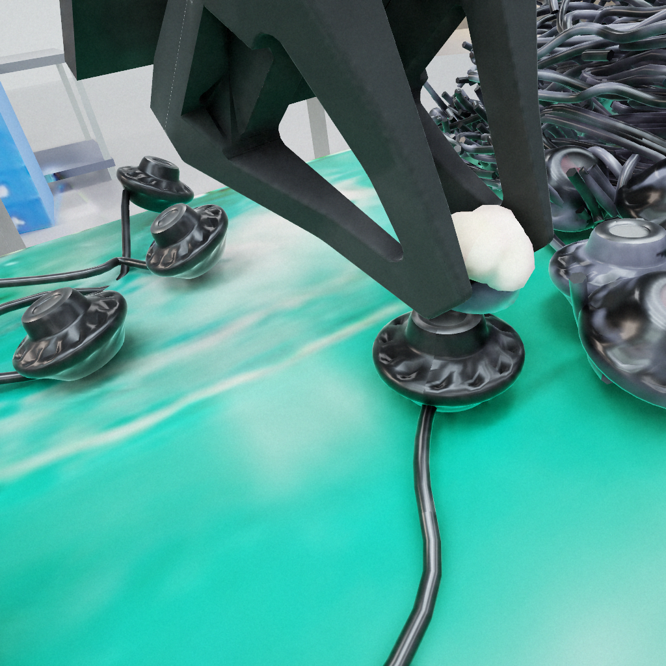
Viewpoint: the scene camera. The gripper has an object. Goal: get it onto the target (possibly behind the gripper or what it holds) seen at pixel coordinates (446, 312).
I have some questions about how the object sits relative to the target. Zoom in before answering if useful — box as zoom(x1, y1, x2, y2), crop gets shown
zoom(380, 180, 560, 360)
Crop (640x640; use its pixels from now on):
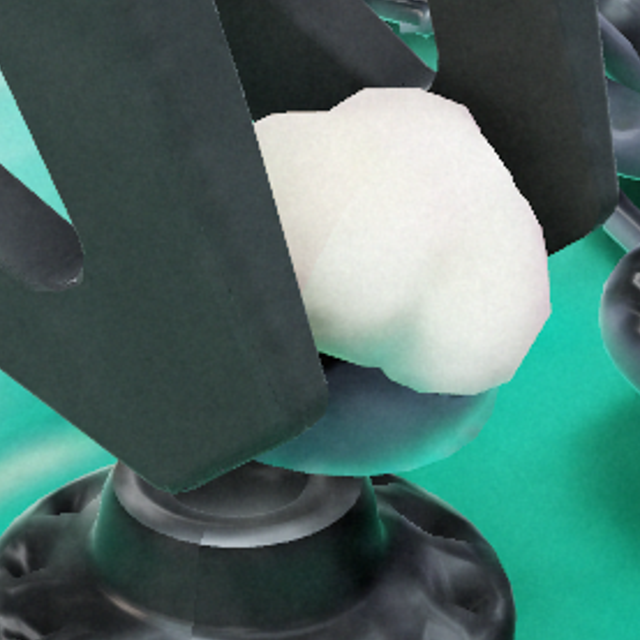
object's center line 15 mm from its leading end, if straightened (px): (319, 163)
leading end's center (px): (312, 362)
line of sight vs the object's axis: 55°
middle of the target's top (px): (236, 468)
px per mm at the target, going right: 14.0
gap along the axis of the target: 8 mm
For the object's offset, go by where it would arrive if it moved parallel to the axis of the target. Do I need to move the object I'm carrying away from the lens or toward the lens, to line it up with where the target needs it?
I need to move it toward the lens.
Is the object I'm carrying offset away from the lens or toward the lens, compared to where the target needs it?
It's offset away from the lens.
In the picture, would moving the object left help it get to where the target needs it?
Yes
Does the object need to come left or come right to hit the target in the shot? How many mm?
Left, 5 mm
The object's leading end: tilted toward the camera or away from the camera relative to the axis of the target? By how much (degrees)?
away, 6°
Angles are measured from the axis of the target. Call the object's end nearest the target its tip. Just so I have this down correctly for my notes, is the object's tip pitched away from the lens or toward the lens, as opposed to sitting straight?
Away
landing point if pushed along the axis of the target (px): (309, 458)
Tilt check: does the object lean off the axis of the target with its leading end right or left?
left
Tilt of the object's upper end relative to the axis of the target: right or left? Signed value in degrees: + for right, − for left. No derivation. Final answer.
+9
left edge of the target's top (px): (108, 467)
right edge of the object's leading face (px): (495, 383)
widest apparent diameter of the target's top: 257 px
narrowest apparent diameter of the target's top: 139 px
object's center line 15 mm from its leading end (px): (357, 175)
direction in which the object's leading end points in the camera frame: [-0.01, 0.74, 0.68]
